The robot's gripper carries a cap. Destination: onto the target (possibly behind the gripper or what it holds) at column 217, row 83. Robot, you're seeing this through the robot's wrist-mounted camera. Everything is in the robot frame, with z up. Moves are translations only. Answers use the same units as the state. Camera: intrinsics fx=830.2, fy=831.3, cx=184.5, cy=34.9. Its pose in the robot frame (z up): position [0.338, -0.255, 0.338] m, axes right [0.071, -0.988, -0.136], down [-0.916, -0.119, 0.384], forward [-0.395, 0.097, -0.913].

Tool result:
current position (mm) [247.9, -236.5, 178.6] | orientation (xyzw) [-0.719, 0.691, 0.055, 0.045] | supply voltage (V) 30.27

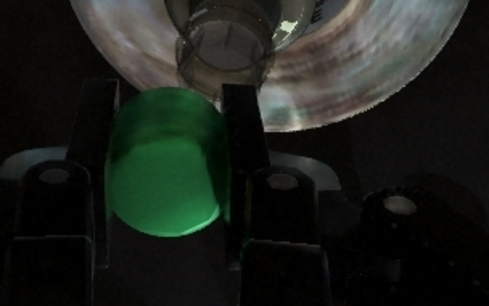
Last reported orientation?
[-0.719, 0.691, 0.055, 0.045]

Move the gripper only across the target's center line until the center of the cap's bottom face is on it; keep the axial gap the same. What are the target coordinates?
[251.4, -244.7, 178.6]
